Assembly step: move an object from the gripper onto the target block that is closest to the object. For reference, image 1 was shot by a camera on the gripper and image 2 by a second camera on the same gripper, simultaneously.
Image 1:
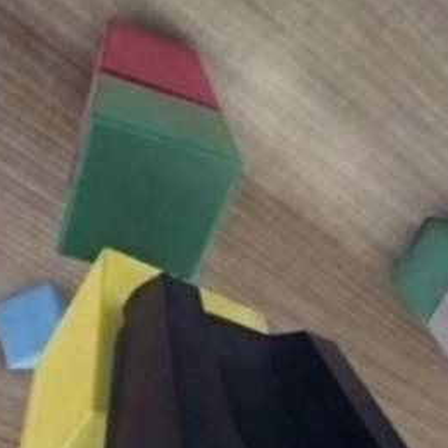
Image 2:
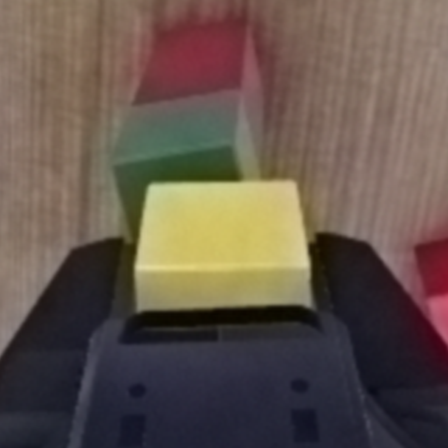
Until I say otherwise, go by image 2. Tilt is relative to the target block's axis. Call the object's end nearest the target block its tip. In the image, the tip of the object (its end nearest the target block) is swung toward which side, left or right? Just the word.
left

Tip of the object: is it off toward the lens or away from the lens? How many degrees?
Away from the lens, 2°

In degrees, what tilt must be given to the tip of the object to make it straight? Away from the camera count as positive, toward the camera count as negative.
-2°

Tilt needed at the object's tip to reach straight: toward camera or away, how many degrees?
Toward, 2°

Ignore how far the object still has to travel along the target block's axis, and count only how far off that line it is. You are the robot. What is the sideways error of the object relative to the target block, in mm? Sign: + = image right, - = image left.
+9 mm

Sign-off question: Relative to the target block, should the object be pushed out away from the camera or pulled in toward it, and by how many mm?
Out away from the camera, 7 mm

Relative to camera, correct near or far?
Far

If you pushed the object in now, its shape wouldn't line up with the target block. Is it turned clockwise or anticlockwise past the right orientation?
It's turned clockwise past it.

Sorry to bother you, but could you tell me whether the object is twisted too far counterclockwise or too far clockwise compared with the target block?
Clockwise

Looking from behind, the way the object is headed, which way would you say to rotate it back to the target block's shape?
Counterclockwise.
